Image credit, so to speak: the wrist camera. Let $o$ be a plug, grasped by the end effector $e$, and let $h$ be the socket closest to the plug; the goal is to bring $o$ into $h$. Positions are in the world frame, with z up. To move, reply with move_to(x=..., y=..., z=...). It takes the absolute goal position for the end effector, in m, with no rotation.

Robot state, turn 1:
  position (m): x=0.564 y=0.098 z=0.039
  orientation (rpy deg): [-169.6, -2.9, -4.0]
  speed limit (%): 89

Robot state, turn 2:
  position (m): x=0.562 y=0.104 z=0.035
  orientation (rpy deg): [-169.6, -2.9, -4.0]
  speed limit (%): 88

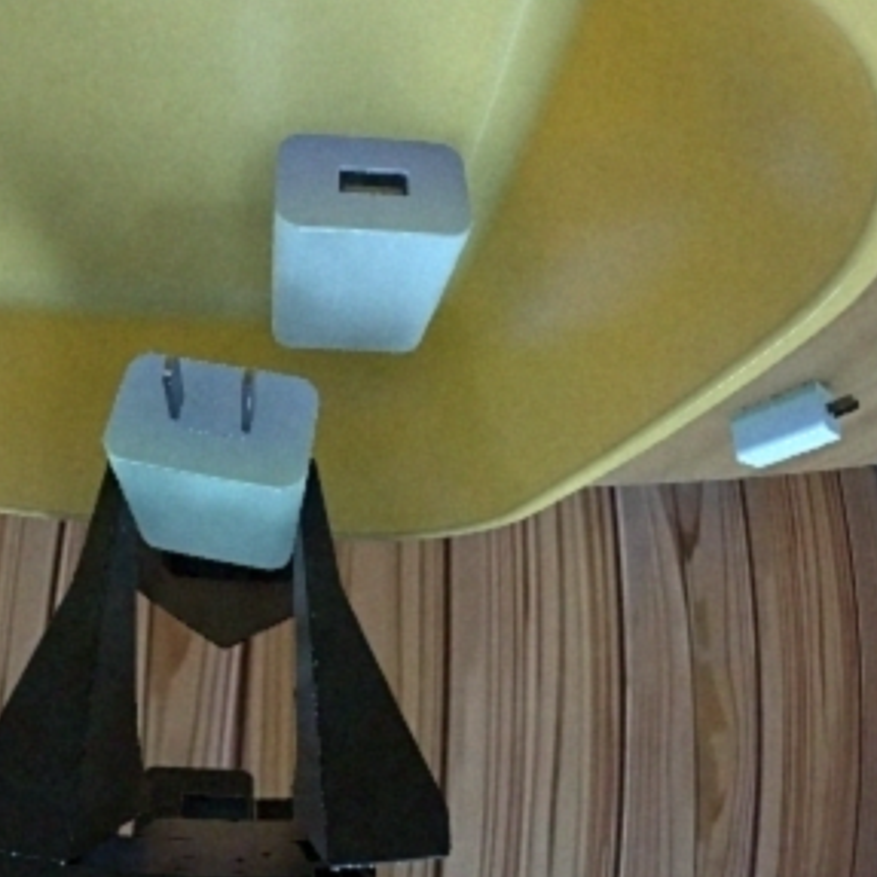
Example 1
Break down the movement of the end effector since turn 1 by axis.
x=-0.002 y=0.006 z=-0.004

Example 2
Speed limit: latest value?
88%
